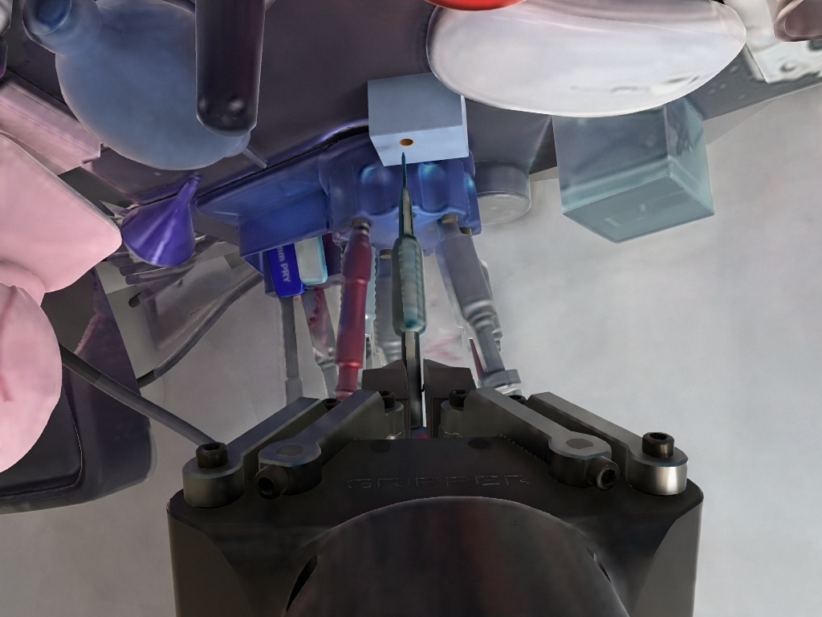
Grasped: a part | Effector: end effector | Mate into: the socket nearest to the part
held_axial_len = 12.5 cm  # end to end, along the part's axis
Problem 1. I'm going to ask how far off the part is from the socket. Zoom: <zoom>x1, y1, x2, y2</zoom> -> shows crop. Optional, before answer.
<zoom>350, 110, 450, 210</zoom>
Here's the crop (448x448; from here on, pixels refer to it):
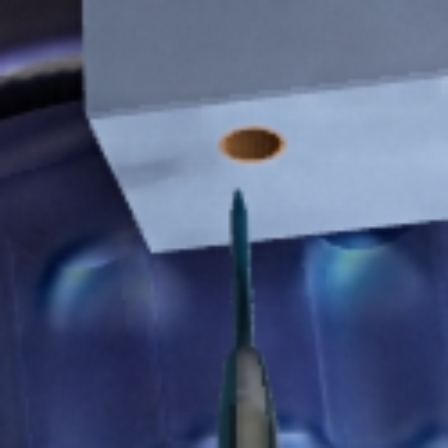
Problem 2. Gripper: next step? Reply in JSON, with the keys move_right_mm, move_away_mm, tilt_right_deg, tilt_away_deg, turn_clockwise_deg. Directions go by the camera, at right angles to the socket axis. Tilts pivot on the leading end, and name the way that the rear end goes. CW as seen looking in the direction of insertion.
{"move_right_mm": 1.4, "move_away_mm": 0.8, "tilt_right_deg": 0, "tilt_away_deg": 15, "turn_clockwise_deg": 0}
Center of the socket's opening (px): (252, 144)
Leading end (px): (238, 191)
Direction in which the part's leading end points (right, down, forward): [-0.04, -0.88, 0.48]
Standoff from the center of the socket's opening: 4.8 mm
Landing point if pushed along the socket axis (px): (235, 141)
